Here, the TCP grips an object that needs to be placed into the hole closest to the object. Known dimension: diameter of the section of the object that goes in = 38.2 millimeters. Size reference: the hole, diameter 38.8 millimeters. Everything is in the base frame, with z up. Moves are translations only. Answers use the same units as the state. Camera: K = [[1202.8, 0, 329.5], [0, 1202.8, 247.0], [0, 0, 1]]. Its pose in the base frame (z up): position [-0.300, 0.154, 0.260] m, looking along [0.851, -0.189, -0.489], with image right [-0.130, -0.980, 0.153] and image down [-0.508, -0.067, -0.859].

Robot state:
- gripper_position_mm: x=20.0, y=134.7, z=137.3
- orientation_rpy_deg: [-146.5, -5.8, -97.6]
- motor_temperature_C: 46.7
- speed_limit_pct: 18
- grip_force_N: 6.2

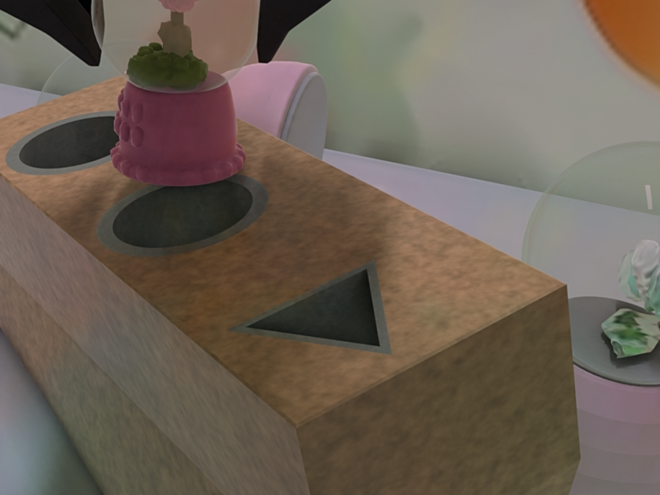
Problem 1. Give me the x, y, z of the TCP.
x=20.0, y=134.7, z=137.3
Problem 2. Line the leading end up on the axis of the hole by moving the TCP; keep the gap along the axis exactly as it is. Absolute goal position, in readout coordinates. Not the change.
x=3.6, y=135.5, z=137.9
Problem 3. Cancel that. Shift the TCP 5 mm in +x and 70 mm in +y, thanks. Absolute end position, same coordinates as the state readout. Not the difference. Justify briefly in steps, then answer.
Now at x=20.0, y=134.7, z=137.3
Move by x=5.0, y=70.0, z=0.0
x: 20.0 + 5.0 = 25.0
y: 134.7 + 70.0 = 204.7
z: 137.3 + 0.0 = 137.3
Final answer: x=25.0, y=204.7, z=137.3
